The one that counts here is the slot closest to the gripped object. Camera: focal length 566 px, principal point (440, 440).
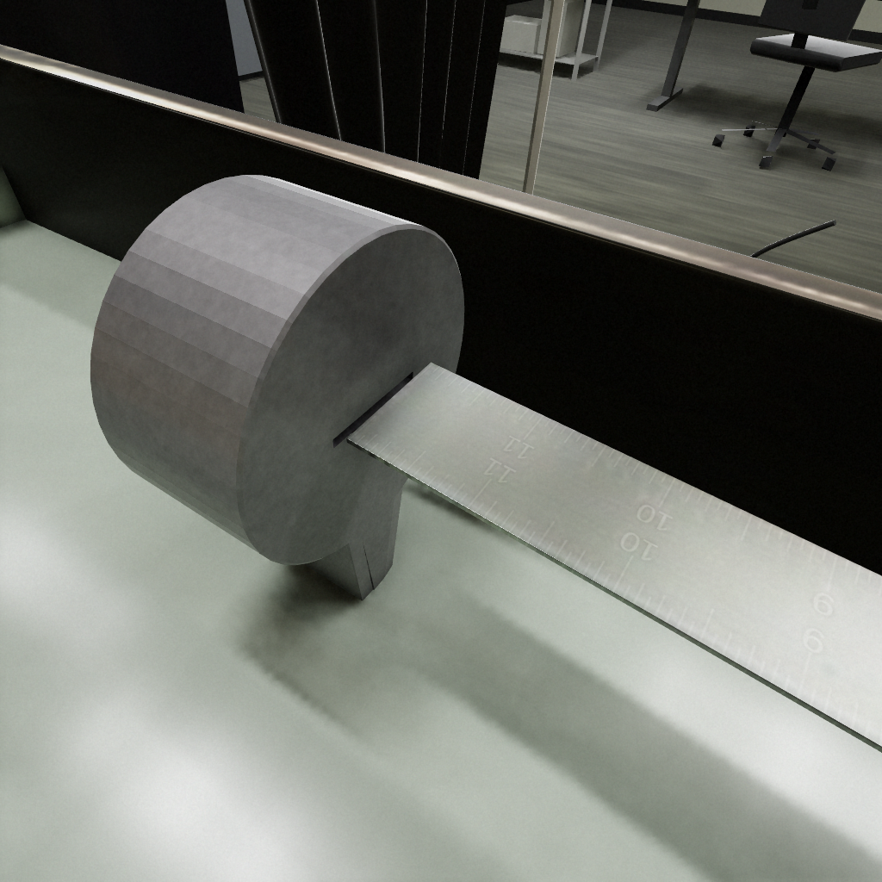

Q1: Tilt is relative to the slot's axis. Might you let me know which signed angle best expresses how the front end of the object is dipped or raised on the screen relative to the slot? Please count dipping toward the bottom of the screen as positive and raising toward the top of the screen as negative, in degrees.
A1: -2°

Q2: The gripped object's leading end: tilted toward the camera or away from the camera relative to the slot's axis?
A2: Away

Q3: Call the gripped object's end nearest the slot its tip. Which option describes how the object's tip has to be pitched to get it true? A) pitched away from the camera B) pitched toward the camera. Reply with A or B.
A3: B

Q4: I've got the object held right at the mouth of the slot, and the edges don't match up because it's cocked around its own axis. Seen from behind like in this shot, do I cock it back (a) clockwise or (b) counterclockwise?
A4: a

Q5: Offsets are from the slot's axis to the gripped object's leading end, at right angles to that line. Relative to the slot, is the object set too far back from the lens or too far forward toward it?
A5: Too far forward toward the lens, 6 mm.

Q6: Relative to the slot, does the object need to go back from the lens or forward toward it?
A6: Back from the lens, 6 mm.
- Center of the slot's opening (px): (376, 407)
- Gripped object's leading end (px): (391, 399)
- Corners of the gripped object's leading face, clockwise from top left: (345, 438), (430, 361), (430, 365), (346, 442)
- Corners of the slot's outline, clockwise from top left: (332, 439), (413, 371), (412, 379), (333, 448)
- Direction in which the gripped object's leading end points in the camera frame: [-0.82, -0.44, 0.38]
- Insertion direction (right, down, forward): [-0.85, -0.40, 0.35]
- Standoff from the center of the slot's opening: 5 mm
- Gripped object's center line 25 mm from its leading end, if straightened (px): (505, 453)
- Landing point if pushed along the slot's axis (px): (368, 389)
